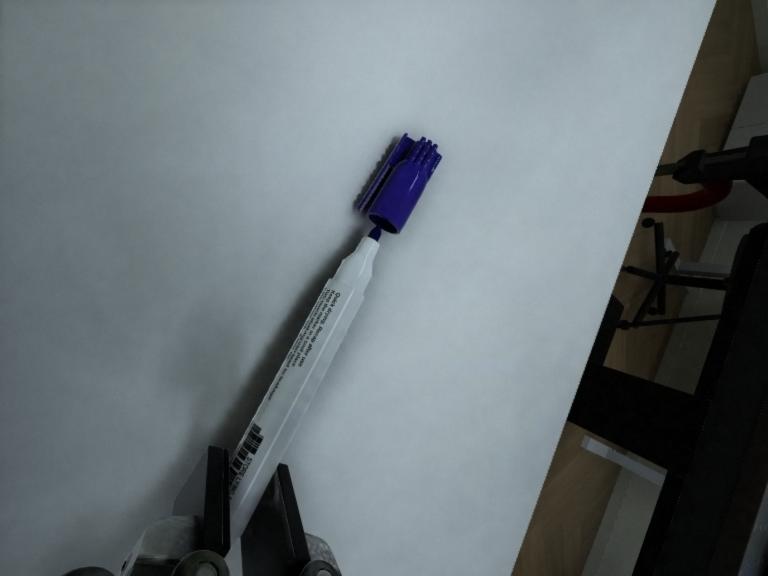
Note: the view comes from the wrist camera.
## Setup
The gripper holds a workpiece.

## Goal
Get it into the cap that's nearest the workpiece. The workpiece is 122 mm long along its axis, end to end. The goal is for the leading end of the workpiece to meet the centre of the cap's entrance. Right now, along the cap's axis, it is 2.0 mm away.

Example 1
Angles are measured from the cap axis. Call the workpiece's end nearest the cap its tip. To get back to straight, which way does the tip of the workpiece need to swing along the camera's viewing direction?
Toward the camera

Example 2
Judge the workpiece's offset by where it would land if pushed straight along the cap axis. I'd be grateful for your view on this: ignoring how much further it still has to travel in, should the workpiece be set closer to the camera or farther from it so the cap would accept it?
farther

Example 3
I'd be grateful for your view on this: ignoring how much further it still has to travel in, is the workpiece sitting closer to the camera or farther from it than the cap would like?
closer

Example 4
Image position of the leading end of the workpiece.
(379, 225)

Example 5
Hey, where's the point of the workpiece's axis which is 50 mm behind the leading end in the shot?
(319, 340)

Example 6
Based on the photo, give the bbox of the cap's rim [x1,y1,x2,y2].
[368, 214, 397, 233]

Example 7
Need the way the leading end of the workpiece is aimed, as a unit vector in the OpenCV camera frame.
[0.44, -0.87, 0.22]

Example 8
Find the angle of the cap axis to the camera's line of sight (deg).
72 deg

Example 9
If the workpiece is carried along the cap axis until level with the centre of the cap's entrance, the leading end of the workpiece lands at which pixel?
(382, 221)
